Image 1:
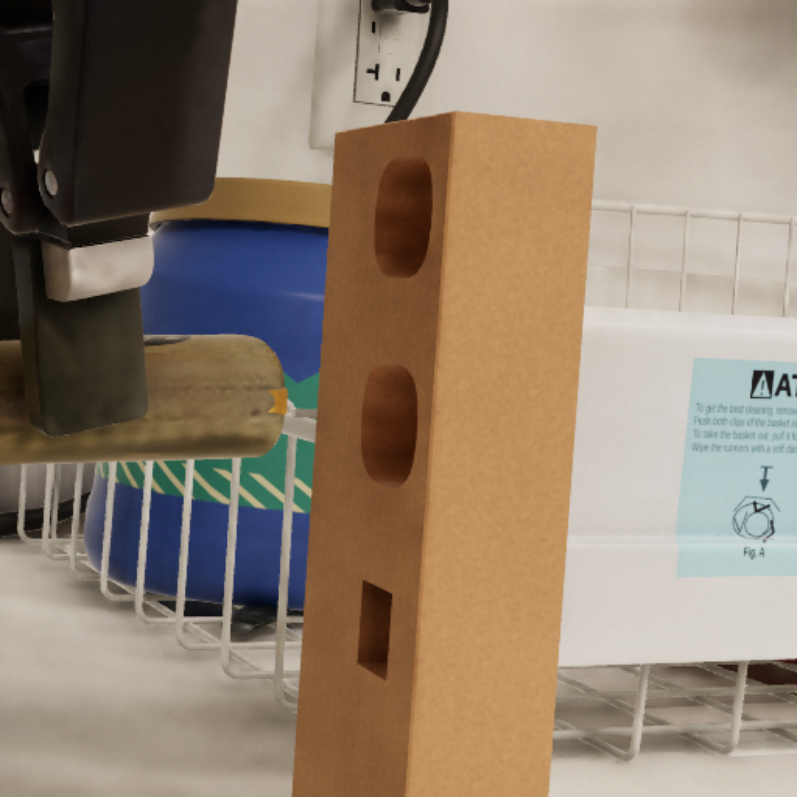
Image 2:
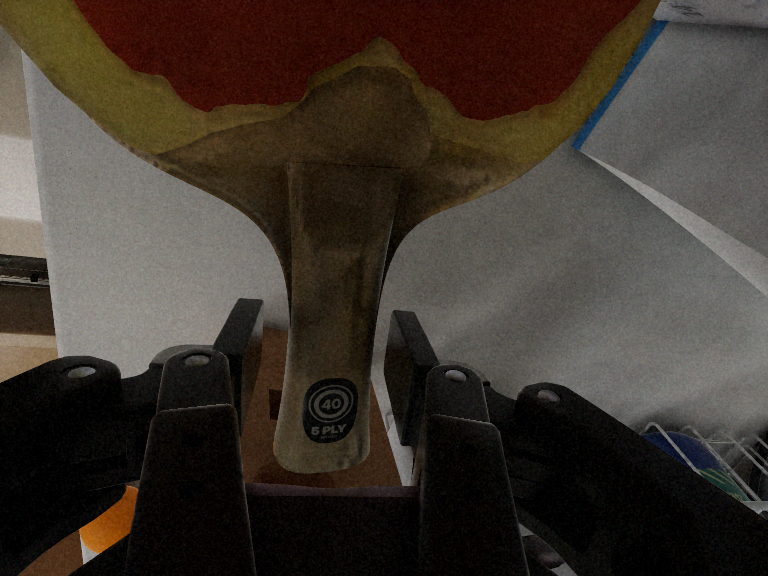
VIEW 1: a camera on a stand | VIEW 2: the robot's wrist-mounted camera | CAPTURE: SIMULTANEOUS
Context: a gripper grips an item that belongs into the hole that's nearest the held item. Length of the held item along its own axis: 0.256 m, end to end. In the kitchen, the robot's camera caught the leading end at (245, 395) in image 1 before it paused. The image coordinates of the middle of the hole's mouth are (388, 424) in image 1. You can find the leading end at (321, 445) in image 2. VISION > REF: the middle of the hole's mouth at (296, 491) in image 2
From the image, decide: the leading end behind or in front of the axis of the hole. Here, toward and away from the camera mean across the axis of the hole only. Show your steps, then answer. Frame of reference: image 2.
Image 2: leading end at (321, 445), hole at (296, 491)
Image 1: leading end at (245, 395), hole at (388, 424)
Let g be the gap along the axis, d the offset away from image 2's camera, and s the offset to the right in image 2
s ≈ 0.5 mm
In image 2 it looks 16.9 mm out along the axis: 0.63 g + 0.78 d = 16.9
In image 1 it looks 30.5 mm out along the axis: 0.94 g + 0.19 d + 0.29 s = 30.5
Solving: g = 33.4 mm, d = -5.3 mm
=> in front
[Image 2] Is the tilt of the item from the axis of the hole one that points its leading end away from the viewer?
yes
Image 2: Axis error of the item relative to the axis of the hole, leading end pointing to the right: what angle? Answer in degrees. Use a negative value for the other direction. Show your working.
Leading end at (321, 445)
50 mm back along its center line: (335, 330)
If it were straight, that would be at (377, 338)
The difference has a component of 41.1 px to the left
At about 3.24 px/mm, that's 41.1 / 3.24 = 12.7 mm
Its back end leans asin(12.7 / 50) = 15° that way, so its leading end points to the right
=> 15
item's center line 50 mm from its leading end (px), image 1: (28, 401)
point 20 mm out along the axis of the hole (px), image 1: (301, 420)
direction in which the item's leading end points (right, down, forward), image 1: [0.81, -0.03, 0.59]
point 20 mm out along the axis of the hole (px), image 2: (313, 458)
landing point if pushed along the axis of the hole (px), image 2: (291, 502)
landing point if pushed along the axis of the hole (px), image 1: (393, 402)
